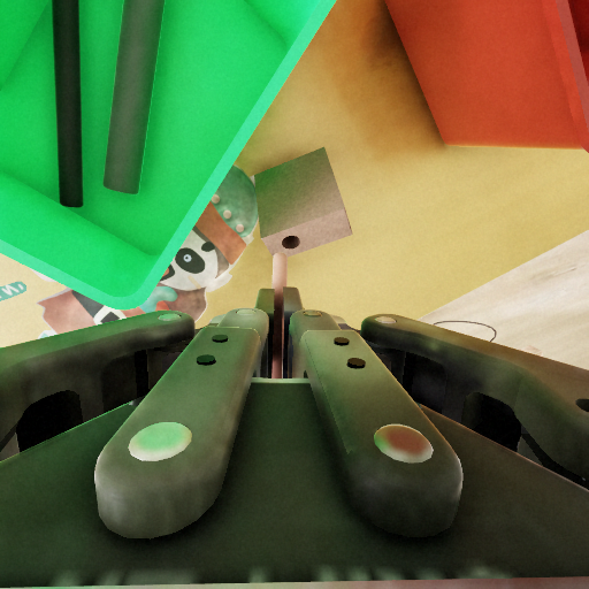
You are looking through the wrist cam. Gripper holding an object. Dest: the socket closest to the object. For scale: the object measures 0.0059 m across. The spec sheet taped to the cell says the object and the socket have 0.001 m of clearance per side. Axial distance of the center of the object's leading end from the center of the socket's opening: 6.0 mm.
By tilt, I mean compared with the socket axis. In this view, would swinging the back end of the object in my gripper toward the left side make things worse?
Yes
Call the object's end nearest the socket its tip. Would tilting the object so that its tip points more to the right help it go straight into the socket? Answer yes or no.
no
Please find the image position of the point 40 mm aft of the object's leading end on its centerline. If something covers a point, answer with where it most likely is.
(277, 349)
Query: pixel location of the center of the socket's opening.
(291, 242)
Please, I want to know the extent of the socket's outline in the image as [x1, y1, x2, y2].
[281, 235, 300, 249]
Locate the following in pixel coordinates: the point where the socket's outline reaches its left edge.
(281, 243)
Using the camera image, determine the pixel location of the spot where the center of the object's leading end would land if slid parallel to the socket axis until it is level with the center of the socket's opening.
(279, 243)
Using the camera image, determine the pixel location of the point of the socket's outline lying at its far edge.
(292, 249)
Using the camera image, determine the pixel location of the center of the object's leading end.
(280, 254)
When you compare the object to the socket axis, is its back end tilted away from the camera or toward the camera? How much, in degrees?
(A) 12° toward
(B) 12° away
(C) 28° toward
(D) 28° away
B
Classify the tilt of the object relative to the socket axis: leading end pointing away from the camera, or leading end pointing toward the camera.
Toward
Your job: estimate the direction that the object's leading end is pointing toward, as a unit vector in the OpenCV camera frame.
[0.01, -0.91, 0.41]
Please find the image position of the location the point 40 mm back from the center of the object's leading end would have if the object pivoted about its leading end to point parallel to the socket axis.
(293, 338)
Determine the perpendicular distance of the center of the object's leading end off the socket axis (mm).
5.1 mm
